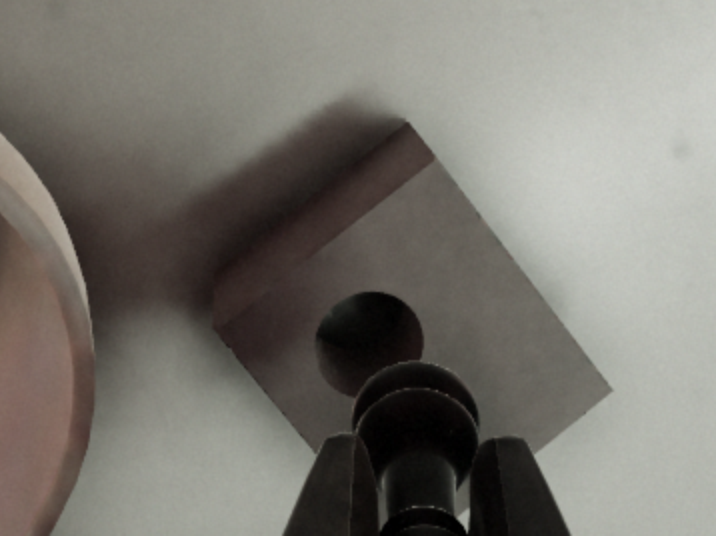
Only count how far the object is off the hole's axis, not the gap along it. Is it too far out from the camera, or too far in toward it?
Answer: Too far in toward the camera, 2 mm.
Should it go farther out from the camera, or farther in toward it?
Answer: Farther out from the camera, 2 mm.
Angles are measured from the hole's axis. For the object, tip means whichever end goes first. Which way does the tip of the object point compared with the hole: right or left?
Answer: Right
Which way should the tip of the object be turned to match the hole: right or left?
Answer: Left
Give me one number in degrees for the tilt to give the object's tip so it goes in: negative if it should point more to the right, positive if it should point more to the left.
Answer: +11°
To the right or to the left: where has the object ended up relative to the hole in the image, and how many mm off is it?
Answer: To the right, 2 mm
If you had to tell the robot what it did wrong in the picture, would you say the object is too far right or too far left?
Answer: I'd say it's too far right.
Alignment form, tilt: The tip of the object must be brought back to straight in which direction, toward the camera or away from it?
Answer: The tip must be brought back 8° away from the camera.
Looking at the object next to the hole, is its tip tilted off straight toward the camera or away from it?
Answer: Its tip is tilted off toward the camera.
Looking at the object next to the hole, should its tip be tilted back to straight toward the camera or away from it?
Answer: Its tip should be tilted back away from the camera.
